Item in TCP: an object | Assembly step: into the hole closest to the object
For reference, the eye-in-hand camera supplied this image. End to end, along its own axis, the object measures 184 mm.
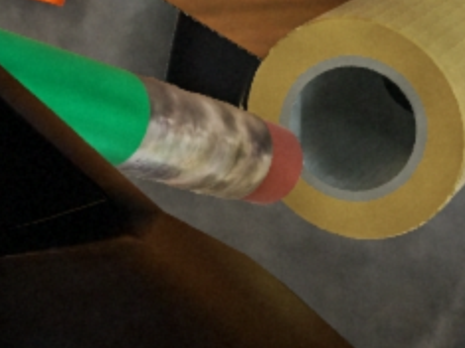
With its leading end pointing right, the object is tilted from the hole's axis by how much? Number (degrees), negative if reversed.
17
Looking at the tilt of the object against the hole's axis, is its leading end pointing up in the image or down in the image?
down
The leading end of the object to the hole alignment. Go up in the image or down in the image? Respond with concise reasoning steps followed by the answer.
Leading end at (272, 165), hole at (352, 129)
Gap along the axis ≈ 22.8 mm
Pushed straight in, it lands at (343, 115)
Its miss has a component of 12.9 px up in the image
Scale that way ≈ 8.42 px/mm
Offset = 12.9 / 8.42 = 1.5 mm
=> down
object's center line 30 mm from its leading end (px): (76, 111)
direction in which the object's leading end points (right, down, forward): [0.68, 0.28, 0.67]
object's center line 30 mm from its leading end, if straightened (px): (147, 256)
